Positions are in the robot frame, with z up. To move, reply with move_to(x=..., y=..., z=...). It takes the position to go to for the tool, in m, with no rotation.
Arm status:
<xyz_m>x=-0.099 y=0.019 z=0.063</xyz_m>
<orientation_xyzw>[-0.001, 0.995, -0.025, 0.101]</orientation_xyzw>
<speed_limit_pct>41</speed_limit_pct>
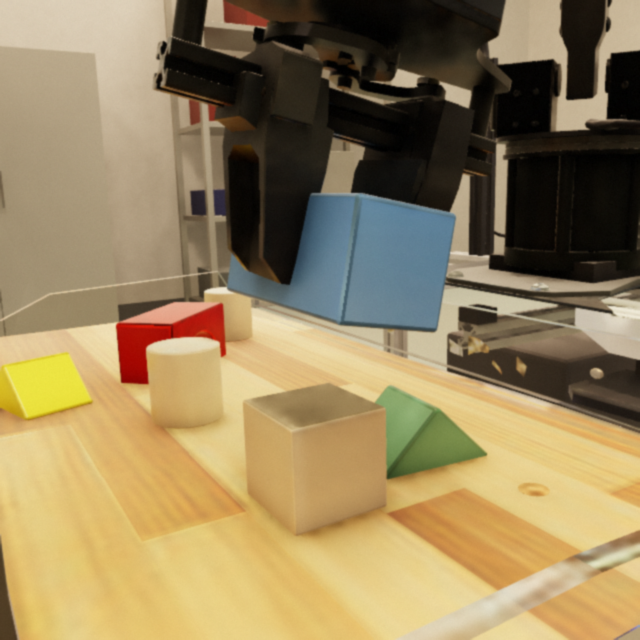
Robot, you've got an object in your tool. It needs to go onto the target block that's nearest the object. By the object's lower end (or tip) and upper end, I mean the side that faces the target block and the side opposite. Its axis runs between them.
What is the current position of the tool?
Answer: x=-0.099 y=0.019 z=0.063

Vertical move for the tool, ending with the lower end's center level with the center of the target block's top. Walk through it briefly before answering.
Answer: Now at x=-0.099 y=0.019 z=0.063
Move by x=0.000 y=0.000 z=-0.027
x: -0.099 + 0.000 = -0.099
y: 0.019 + 0.000 = 0.019
z: 0.063 - 0.027 = 0.036
Answer: move_to(x=-0.099, y=0.019, z=0.036)

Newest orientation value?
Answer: [-0.001, 0.995, -0.025, 0.101]
